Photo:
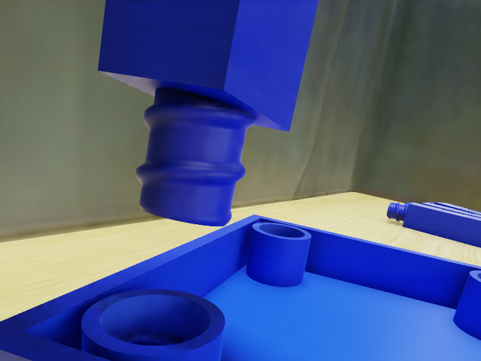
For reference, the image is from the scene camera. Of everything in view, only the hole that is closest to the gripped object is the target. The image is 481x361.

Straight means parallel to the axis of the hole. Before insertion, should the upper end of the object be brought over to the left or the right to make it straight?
left
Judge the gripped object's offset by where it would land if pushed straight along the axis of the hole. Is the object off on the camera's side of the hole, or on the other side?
the other side
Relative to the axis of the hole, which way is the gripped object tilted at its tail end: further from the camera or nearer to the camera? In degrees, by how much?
6° further
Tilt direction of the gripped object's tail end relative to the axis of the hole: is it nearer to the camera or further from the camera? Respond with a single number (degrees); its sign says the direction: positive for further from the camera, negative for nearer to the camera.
6
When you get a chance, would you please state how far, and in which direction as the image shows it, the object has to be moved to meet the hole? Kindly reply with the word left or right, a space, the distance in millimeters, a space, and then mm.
left 4 mm
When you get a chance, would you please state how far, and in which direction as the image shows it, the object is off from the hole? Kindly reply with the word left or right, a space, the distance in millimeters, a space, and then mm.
right 4 mm
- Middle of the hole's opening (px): (158, 317)
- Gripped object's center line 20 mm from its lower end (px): (200, 128)
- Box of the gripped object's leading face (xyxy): [138, 206, 228, 227]
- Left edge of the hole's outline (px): (100, 315)
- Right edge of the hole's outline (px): (211, 318)
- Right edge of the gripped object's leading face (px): (228, 224)
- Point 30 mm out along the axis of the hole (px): (165, 191)
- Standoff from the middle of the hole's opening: 24 mm
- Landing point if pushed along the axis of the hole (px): (178, 307)
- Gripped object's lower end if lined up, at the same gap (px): (164, 220)
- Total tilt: 8°
